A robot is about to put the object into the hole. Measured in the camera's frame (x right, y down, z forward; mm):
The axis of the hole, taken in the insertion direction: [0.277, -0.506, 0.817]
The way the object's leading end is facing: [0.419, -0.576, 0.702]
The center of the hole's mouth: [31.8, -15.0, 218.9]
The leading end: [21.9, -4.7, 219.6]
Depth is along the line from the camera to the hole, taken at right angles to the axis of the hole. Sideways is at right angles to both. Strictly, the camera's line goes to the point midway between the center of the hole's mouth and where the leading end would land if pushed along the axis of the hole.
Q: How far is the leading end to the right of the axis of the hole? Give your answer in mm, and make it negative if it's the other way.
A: -6
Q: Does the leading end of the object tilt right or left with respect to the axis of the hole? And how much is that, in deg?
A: 7° right
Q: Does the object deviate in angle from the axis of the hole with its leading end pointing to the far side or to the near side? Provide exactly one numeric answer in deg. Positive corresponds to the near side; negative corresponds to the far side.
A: +9
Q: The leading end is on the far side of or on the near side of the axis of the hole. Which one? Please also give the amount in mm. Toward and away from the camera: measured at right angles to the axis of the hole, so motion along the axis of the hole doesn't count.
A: 11 mm to the far side
